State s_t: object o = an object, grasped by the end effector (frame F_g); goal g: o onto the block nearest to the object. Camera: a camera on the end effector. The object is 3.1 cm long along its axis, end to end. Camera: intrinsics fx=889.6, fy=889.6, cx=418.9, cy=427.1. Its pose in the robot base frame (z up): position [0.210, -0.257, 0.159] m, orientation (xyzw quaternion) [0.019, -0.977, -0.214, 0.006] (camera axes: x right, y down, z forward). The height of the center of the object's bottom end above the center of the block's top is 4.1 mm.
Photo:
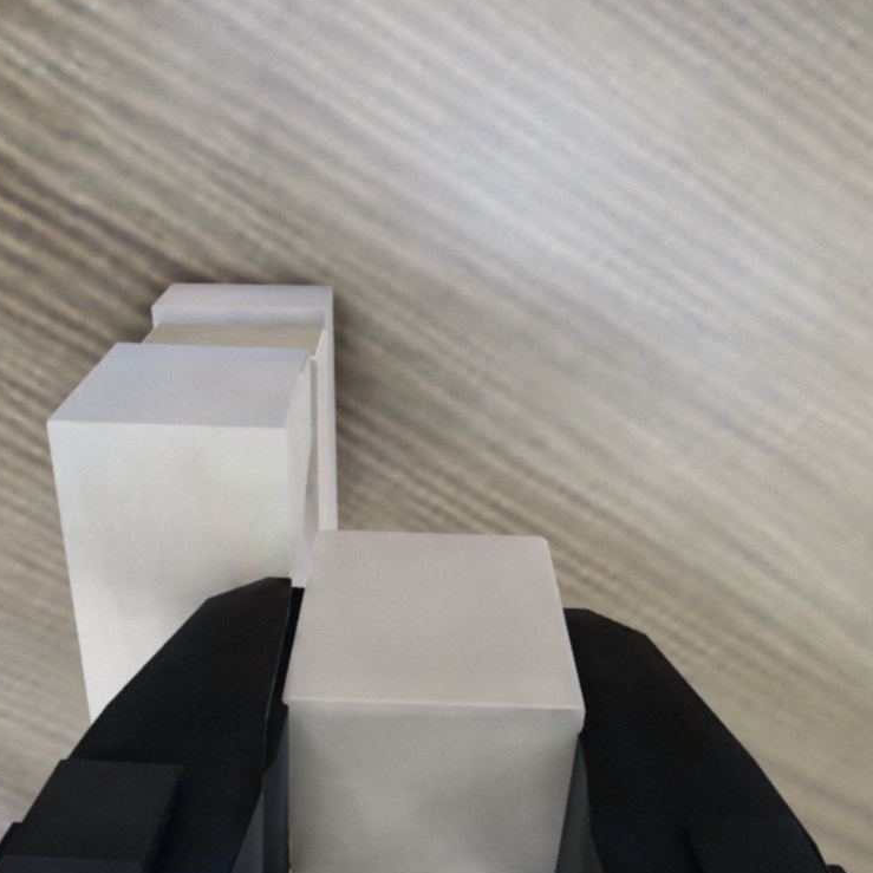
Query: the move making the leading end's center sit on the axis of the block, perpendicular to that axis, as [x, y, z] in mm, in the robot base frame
[33.3, 5.2, 0.0]

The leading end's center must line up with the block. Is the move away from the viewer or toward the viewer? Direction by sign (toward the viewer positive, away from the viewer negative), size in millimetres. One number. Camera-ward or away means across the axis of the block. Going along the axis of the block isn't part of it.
-10.5

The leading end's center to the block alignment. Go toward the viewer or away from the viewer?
away

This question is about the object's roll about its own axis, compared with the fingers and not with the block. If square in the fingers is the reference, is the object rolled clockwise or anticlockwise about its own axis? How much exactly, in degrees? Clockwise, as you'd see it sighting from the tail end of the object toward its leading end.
anticlockwise, 1 degree

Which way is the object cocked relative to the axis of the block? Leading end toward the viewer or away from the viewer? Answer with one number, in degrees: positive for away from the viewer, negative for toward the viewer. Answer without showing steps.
-1

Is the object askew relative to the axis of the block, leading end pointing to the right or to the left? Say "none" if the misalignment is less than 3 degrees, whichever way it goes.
none

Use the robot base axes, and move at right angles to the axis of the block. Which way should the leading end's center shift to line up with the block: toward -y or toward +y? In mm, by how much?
+y, 5.2 mm

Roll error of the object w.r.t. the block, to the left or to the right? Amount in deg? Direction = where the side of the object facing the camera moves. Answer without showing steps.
0 degrees

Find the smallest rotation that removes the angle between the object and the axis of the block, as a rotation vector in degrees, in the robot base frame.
[1, 0, 0]
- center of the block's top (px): (183, 628)
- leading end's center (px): (427, 623)
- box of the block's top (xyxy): [43, 420, 296, 797]
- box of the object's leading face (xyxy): [316, 526, 547, 710]
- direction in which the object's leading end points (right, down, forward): [0.00, -0.43, 0.90]
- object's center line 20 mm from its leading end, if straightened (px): (430, 734)
